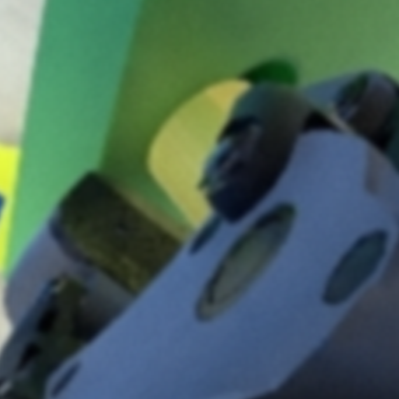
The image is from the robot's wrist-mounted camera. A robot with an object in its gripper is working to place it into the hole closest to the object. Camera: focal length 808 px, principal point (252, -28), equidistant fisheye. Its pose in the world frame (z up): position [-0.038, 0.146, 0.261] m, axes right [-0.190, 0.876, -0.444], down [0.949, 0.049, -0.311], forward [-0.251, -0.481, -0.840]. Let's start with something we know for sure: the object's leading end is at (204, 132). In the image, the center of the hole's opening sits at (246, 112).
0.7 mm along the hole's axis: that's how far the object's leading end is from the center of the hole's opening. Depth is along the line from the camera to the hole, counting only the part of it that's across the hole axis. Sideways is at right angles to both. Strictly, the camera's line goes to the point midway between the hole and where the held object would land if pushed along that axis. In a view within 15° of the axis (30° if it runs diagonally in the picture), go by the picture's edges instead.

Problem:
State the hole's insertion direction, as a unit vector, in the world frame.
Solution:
[-0.55, -0.83, 0.00]
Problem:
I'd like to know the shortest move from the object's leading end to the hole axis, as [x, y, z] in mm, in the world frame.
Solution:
[-6.2, 4.1, -10.5]
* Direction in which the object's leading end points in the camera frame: [-0.62, -0.55, 0.56]
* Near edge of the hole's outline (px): (225, 88)
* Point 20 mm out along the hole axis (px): (305, 173)
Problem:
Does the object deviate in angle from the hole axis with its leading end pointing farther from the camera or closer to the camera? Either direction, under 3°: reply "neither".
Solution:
neither
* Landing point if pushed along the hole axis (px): (202, 130)
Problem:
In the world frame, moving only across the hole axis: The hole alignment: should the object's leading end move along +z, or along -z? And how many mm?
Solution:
-z, 10 mm
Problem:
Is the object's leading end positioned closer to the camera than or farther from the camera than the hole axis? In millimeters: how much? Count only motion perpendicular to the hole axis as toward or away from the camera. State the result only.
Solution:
Closer, 8 mm
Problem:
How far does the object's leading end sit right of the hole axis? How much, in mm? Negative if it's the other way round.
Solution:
-10
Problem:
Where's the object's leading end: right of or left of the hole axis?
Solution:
Left
